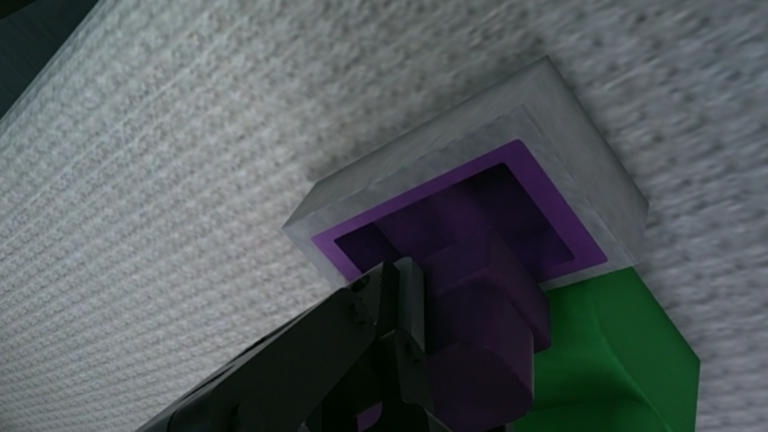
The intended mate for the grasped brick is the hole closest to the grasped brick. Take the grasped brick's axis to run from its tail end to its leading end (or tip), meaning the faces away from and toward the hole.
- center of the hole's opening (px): (444, 248)
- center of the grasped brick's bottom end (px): (429, 307)
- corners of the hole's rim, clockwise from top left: (332, 239), (503, 161), (576, 259), (399, 315)
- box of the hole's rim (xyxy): [332, 161, 576, 315]
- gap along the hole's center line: 9.4 mm
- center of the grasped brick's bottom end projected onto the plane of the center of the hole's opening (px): (439, 286)
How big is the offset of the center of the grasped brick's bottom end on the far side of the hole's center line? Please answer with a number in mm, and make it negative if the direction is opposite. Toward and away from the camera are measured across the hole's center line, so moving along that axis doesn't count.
15.4
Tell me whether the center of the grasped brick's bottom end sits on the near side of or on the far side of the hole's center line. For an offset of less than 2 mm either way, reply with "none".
far side
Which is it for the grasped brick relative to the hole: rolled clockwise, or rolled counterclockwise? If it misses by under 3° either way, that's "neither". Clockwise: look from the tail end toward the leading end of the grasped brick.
neither
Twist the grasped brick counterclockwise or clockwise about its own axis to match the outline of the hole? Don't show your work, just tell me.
counterclockwise
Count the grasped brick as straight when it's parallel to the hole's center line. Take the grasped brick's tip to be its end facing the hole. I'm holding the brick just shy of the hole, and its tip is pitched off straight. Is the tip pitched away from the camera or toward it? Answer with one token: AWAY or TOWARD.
AWAY
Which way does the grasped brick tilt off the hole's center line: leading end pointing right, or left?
left
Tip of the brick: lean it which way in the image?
Right
